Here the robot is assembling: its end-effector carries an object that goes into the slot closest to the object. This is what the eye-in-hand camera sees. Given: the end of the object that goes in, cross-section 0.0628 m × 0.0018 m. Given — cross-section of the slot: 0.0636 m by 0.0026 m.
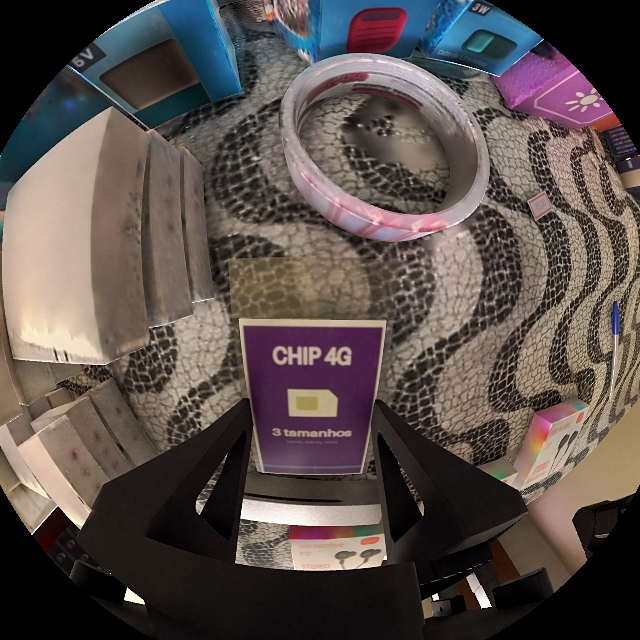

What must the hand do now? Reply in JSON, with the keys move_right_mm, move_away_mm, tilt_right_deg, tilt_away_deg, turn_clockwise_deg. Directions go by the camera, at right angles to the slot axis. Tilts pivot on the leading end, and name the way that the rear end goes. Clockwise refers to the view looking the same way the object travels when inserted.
{"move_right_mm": -11.6, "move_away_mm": -3.5, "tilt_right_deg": 3, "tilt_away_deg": 8, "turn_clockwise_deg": 0}
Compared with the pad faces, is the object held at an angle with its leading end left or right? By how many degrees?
0°
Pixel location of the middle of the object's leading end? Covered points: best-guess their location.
(311, 473)
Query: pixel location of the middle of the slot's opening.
(290, 499)
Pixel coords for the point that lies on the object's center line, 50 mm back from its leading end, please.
(311, 407)
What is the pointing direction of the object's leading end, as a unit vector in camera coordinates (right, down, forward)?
[-0.02, 0.95, 0.31]
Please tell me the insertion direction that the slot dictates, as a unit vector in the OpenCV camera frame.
[-0.07, 0.98, 0.17]
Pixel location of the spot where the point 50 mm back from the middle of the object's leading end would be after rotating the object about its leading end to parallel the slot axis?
(318, 399)
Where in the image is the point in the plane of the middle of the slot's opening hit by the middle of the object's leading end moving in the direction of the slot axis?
(309, 496)
